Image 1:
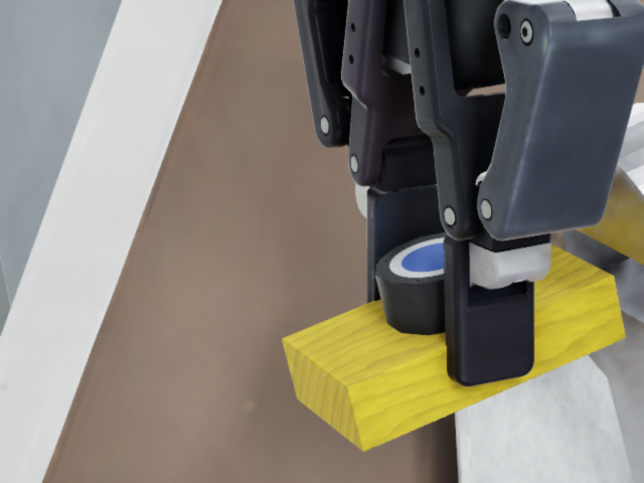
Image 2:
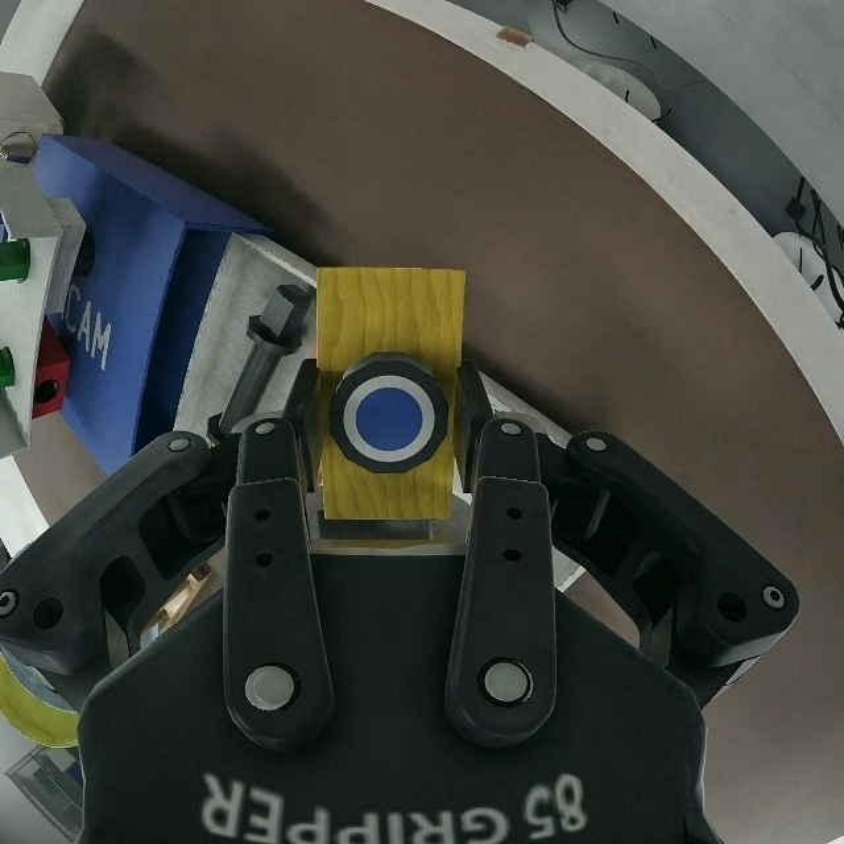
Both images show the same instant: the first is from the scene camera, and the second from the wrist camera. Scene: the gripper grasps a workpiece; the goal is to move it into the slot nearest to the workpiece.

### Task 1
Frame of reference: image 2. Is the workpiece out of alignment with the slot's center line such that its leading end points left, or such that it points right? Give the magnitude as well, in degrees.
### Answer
1° left
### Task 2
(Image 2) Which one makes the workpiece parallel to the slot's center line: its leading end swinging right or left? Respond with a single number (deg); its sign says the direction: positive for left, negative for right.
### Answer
-1
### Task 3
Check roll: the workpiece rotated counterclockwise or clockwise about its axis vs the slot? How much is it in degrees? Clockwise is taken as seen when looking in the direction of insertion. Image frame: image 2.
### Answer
3° counterclockwise
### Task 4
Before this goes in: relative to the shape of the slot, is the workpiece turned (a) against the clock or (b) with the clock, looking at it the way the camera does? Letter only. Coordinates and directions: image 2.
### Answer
a
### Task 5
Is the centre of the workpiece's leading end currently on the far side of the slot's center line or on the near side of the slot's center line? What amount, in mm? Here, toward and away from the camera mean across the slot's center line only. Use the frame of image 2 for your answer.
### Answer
2 mm to the far side
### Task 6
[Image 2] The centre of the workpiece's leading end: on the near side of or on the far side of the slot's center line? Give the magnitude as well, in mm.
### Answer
2 mm to the far side
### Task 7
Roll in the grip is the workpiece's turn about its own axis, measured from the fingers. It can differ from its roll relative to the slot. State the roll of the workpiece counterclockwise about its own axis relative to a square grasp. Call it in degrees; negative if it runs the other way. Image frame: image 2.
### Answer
1
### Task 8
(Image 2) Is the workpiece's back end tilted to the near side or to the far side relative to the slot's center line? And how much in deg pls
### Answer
1° to the near side
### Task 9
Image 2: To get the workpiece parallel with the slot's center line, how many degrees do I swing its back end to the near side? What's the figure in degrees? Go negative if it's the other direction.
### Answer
-1
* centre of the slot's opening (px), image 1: (609, 275)
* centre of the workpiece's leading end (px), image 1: (579, 285)
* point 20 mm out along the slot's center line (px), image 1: (544, 305)
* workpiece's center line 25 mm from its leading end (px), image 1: (497, 319)
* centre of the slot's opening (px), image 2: (371, 524)
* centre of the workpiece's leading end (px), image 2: (387, 506)
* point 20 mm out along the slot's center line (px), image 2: (368, 470)
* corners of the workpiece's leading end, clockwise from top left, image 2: (330, 493), (443, 492), (450, 519), (324, 519)
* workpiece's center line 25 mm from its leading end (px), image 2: (387, 436)
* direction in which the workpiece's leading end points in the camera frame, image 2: [-0.03, 0.95, 0.32]
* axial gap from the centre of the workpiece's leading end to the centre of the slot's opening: 6 mm
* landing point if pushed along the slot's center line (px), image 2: (387, 521)
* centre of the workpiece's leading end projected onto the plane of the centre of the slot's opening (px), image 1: (598, 276)
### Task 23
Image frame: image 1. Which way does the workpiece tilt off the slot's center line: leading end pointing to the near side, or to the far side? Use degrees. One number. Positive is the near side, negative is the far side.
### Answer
1
